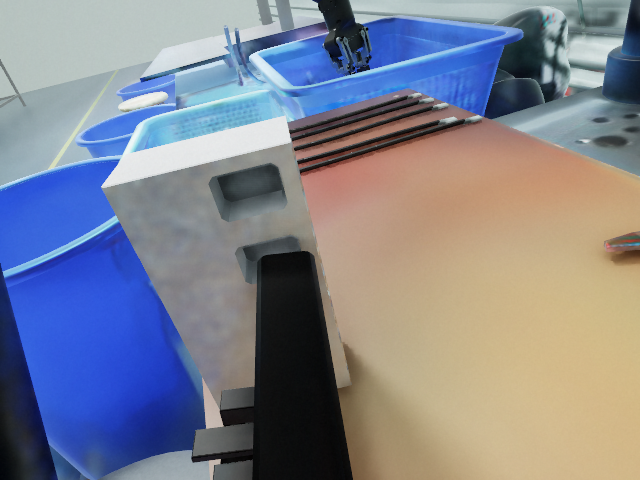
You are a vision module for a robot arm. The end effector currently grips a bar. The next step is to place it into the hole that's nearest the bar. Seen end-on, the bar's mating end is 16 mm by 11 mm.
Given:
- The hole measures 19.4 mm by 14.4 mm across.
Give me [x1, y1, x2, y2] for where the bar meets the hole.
[160, 190, 410, 440]
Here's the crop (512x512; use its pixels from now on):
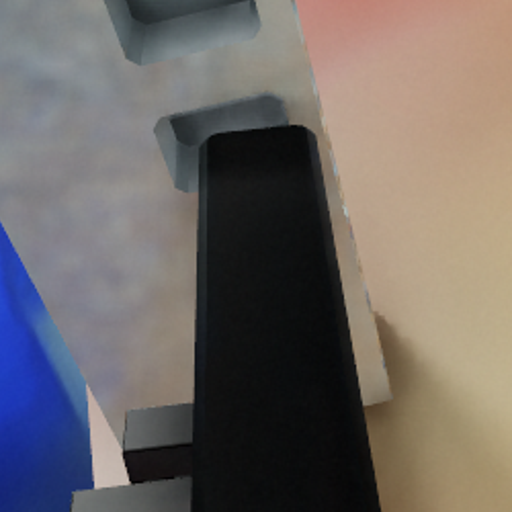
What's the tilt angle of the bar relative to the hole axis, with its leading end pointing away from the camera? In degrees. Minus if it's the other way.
-1.4
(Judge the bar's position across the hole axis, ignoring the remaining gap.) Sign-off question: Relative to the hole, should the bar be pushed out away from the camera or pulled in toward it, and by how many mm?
Out away from the camera, 2.1 mm
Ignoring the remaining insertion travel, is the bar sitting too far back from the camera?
No.
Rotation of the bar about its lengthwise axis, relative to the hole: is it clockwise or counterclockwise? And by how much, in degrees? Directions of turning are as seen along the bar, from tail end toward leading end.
8.7° clockwise
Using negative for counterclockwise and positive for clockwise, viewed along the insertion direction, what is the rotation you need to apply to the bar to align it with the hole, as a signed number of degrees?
-8.7°
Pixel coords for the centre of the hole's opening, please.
[227, 144]
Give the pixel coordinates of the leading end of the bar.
[259, 155]
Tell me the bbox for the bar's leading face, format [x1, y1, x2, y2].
[201, 117, 315, 191]
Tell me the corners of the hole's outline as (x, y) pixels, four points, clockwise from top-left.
[149, 120], [279, 88], [301, 166], [178, 196]
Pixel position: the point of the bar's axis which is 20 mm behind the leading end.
[267, 251]
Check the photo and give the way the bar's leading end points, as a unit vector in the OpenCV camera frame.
[-0.11, -0.54, 0.84]
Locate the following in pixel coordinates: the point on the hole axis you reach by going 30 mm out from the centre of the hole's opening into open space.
[233, 283]
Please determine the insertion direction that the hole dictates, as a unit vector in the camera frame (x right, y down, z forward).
[-0.12, -0.52, 0.85]
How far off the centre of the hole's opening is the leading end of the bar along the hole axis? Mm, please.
6.7 mm
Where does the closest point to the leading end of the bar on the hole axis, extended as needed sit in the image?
[228, 170]
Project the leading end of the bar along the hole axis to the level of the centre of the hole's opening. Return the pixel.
[257, 129]
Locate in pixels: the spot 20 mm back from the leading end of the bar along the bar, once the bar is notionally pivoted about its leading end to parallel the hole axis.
[269, 248]
